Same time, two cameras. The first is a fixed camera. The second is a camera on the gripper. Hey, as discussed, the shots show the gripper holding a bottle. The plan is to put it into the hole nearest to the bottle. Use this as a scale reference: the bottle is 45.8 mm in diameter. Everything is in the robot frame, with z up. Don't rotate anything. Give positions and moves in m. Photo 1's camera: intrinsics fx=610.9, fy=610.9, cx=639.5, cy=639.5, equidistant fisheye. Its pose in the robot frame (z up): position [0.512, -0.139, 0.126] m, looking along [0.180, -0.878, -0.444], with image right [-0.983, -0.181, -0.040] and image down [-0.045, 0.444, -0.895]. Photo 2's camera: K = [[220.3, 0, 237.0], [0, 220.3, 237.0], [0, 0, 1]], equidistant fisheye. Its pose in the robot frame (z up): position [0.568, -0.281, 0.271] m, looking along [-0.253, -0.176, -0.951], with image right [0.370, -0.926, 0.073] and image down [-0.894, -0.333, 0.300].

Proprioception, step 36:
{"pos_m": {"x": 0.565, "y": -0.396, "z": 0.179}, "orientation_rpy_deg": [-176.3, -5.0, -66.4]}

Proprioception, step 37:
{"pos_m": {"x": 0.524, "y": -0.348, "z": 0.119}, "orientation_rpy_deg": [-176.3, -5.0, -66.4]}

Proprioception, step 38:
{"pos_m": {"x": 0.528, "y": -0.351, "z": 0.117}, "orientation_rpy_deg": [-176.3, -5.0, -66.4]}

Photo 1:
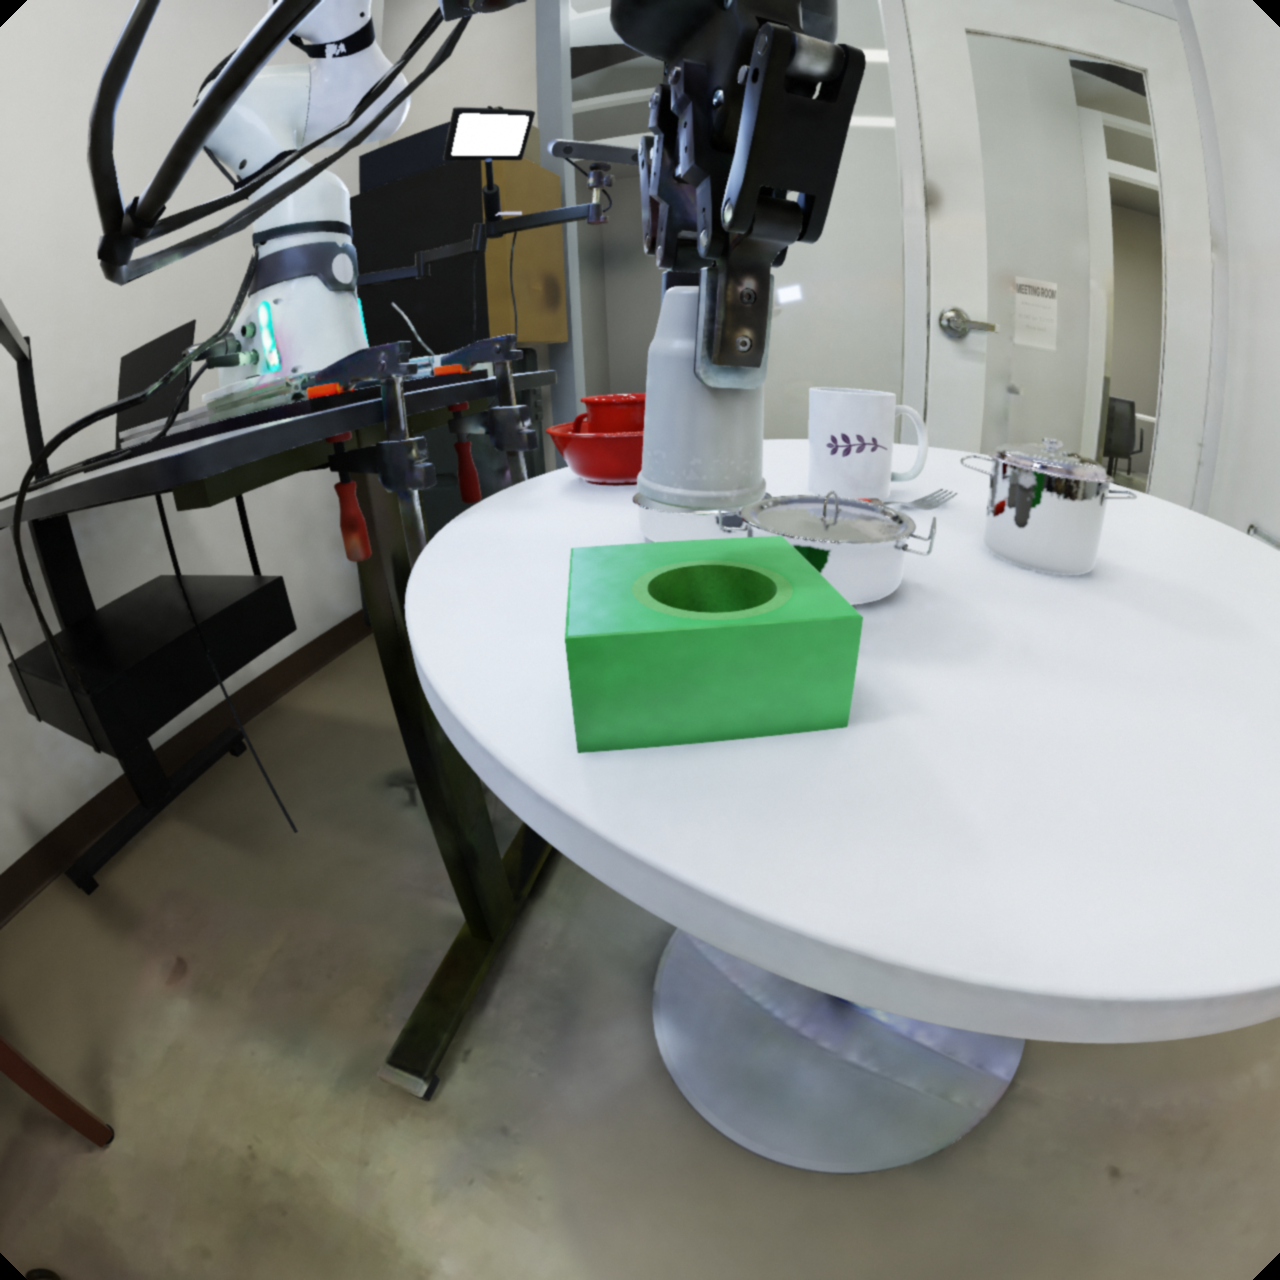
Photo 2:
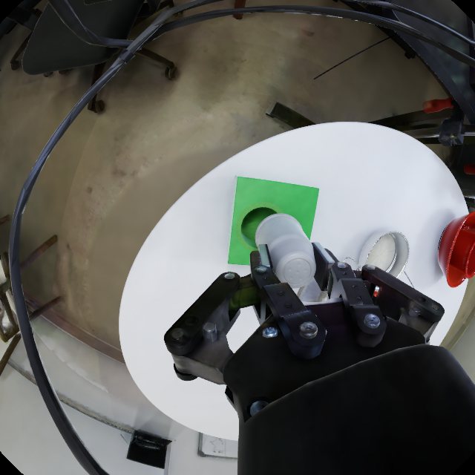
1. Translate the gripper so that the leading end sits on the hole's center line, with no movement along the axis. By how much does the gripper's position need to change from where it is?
{"x": -0.005, "y": 0.009, "z": 0.000}

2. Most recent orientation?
[-176.3, -5.0, -66.4]

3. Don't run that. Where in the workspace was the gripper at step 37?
{"x": 0.524, "y": -0.348, "z": 0.119}
